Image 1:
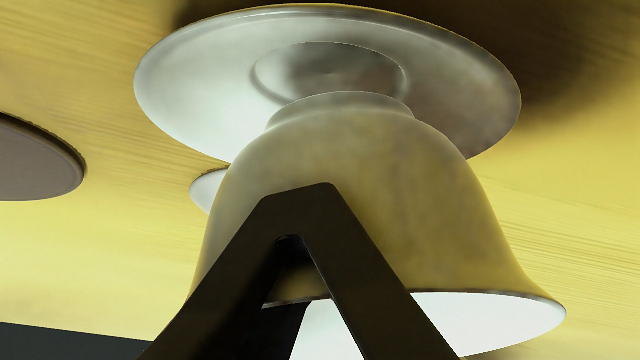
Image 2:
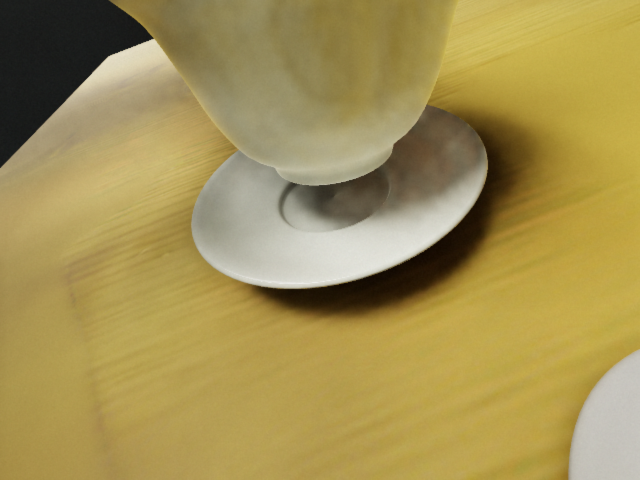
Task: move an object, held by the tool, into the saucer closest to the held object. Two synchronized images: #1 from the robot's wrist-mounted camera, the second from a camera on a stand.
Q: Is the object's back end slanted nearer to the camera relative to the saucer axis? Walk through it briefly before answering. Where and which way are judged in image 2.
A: If it were straight, the object would be seen about 60° from end-on
It's seen about 67° from end-on
Its back end leans 67 - 60 = 7° further from the camera, so its leading end points nearer to the camera
Answer: no

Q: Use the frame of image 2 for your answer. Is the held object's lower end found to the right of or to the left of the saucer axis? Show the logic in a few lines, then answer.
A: Leading end at (333, 156), saucer at (327, 168)
Gap along the axis ≈ 2.6 mm
Pushed straight in, it lands at (335, 163)
Its miss has a component of 9.3 px to the right
Scale that way ≈ 3.15 px/mm
Offset = 9.3 / 3.15 = 3.0 mm
Answer: right

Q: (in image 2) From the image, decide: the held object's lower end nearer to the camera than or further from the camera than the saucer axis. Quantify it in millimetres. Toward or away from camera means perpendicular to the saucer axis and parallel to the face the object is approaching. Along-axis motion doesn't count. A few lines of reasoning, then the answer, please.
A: Image 2: leading end at (333, 156), saucer at (327, 168)
Image 1: leading end at (338, 126), saucer at (326, 114)
Let g be the gap along the axis, d the offset away from image 2's camera, and s the offset to the right in image 2
s ≈ 3.0 mm
In image 2 it looks 3.0 mm out along the axis: 0.85 g + 0.52 d - 0.01 s = 3.0
In image 1 it looks 2.6 mm out along the axis: 0.91 g - 0.35 d + 0.24 s = 2.6
Solving: g = 2.6 mm, d = 1.5 mm
Answer: 1.5 mm further

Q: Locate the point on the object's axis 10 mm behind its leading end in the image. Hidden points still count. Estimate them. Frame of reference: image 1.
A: (342, 164)

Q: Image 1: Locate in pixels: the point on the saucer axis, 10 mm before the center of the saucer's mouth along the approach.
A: (323, 152)

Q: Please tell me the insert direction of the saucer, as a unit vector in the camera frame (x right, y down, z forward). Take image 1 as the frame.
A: [0.06, -0.94, 0.34]

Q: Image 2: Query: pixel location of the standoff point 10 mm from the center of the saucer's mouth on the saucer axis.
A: (318, 140)

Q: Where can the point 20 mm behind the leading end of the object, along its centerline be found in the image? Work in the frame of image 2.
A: (321, 90)

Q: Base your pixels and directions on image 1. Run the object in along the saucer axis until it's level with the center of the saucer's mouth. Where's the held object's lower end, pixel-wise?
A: (339, 116)
